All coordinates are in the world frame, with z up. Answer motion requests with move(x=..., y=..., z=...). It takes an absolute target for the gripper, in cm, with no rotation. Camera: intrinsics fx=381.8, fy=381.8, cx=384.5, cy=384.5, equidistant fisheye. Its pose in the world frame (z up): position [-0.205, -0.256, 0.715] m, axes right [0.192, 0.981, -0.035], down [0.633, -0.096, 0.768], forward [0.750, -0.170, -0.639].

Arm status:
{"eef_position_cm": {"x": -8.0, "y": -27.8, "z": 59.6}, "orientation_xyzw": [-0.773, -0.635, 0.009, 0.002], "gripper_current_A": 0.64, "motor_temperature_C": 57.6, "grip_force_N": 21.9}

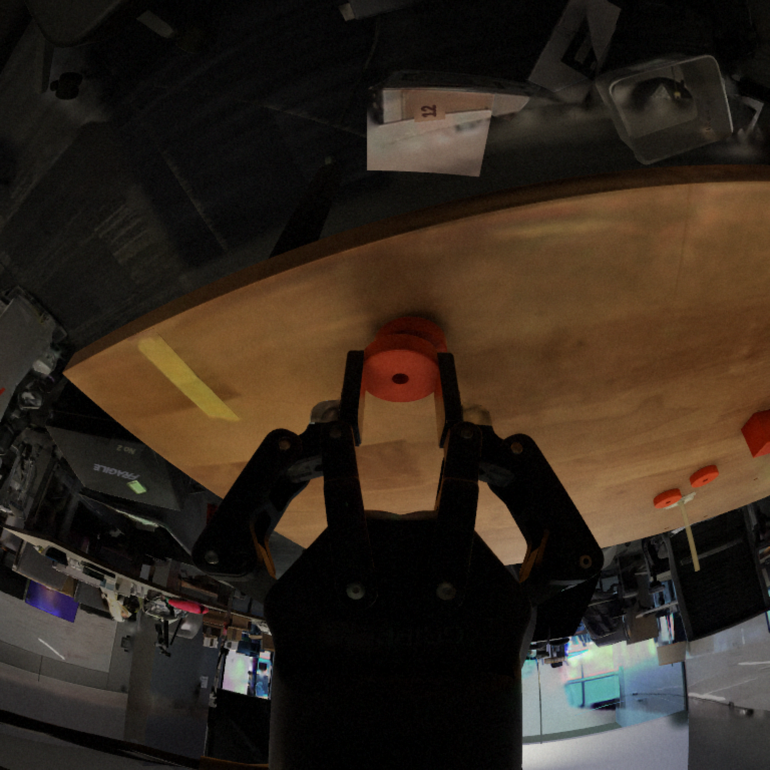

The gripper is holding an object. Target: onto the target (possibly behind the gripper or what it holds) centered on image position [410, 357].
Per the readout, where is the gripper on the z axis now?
59.6
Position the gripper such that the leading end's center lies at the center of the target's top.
move(x=-7.2, y=-27.5, z=58.6)
